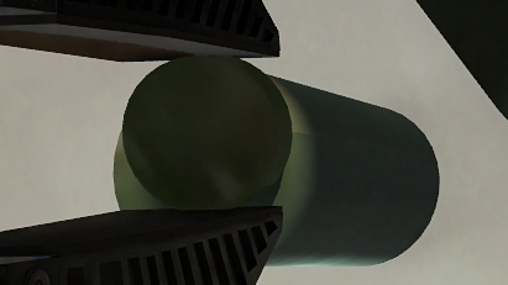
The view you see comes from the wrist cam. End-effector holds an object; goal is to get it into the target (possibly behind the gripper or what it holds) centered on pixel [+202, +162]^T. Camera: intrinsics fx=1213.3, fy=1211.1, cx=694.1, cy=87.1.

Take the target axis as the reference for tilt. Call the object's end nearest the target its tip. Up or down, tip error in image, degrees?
Up 12°

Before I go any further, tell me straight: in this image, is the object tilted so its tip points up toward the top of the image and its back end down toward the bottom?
Yes

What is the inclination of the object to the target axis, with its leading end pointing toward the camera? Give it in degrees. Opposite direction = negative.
-10

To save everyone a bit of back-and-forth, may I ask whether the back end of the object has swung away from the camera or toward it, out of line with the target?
Toward

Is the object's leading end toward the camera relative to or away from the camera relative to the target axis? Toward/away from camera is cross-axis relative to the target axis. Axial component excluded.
Toward

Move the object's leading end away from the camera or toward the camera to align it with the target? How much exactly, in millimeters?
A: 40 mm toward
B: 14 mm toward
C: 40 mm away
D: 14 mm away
D

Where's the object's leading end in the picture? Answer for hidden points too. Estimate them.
[217, 130]

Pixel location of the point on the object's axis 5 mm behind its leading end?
[203, 134]

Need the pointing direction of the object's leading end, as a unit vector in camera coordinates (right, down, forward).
[0.05, -0.09, 1.00]

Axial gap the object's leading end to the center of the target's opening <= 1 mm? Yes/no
No

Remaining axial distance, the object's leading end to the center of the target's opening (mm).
20 mm

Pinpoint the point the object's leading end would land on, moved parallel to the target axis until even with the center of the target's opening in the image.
[279, 142]

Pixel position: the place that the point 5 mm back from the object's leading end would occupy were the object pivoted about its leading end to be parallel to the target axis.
[199, 127]

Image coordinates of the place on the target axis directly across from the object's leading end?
[134, 153]
